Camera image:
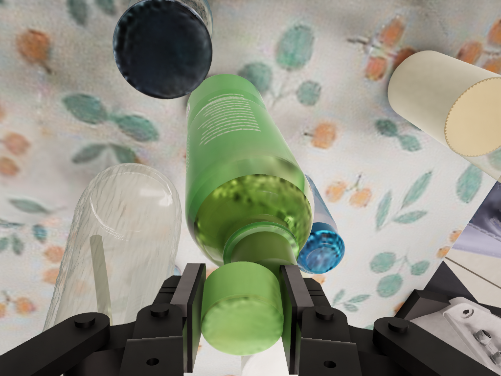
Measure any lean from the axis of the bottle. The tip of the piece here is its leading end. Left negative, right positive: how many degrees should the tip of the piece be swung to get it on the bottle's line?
-5°
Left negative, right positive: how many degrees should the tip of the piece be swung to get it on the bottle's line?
-5°
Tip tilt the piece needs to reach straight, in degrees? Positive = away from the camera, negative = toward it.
-2°
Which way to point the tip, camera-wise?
Toward the camera.
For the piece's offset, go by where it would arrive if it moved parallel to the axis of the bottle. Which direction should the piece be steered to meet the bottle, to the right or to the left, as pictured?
It should be steered to the right.
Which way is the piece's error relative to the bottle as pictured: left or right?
Left
